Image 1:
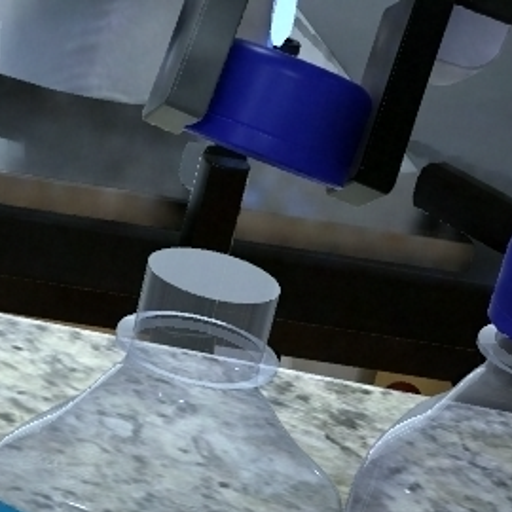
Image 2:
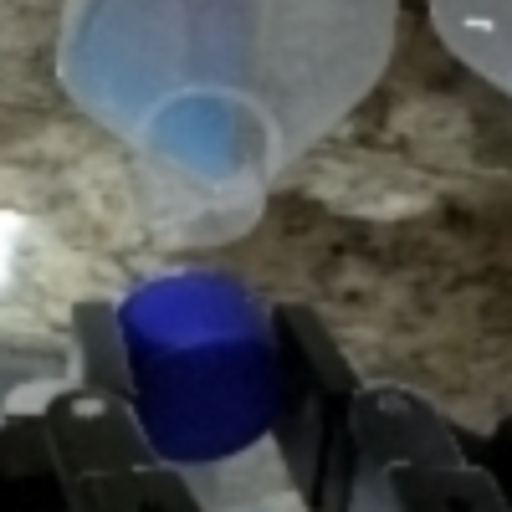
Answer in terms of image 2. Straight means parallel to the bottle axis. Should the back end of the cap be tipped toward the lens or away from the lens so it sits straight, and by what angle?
Away from the lens, 17°
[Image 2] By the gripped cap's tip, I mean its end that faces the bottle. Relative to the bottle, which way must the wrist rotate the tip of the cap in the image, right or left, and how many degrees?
Right, 11 degrees
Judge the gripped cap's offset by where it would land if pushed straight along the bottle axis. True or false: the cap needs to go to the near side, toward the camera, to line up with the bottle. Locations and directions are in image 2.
True
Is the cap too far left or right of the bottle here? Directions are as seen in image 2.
right
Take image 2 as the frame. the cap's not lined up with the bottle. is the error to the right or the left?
to the right
